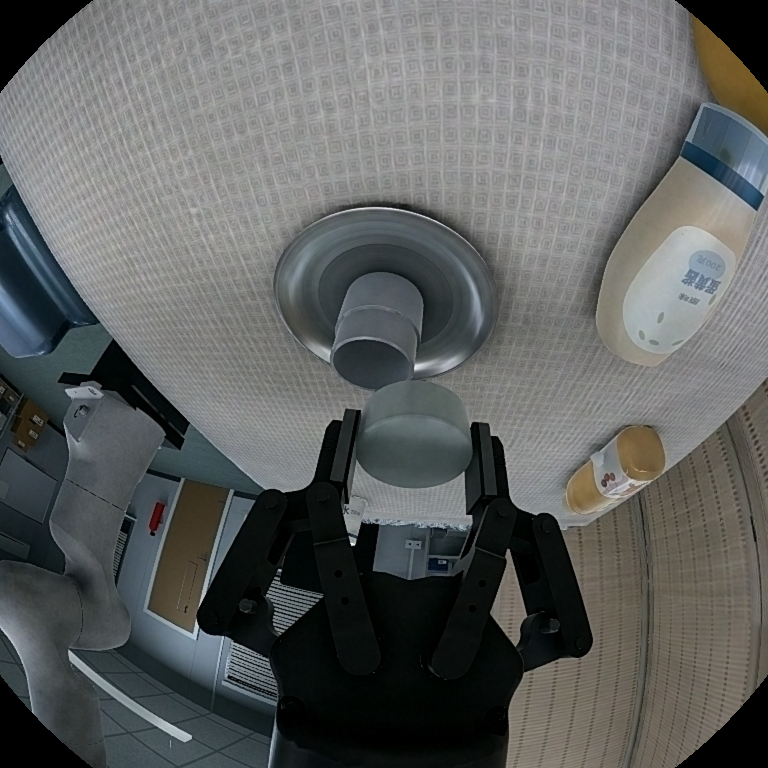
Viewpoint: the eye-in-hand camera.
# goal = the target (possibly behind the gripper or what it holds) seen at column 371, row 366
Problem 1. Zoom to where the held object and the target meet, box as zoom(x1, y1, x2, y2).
zoom(250, 250, 590, 590)
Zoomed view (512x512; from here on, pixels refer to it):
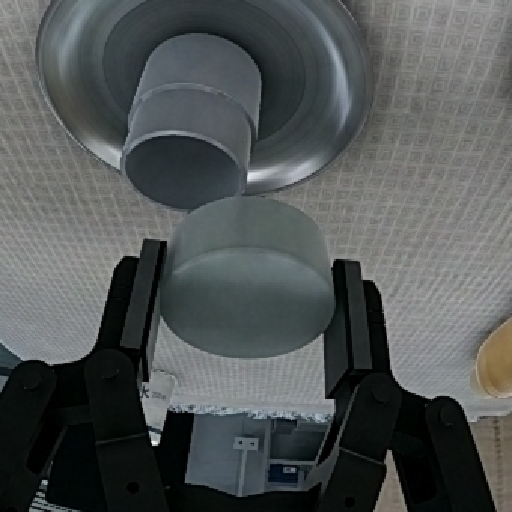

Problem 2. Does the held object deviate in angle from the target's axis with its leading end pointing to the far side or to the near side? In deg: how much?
14.0° to the far side
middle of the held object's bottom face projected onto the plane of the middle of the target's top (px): (254, 189)
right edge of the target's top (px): (246, 185)
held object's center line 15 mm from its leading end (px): (247, 294)
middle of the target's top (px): (182, 175)

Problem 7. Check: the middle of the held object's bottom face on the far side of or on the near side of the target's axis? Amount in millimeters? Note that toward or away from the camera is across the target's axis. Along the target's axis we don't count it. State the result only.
1.6 mm to the far side

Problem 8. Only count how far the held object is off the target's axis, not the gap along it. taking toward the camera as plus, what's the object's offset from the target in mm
-1.6 mm
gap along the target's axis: 28.1 mm
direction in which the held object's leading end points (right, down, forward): [0.09, -0.64, 0.76]

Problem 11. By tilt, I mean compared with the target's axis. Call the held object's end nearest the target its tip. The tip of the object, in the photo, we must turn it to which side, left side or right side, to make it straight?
right

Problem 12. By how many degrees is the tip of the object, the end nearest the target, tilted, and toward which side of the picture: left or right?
1.7° to the left
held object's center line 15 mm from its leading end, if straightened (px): (243, 300)
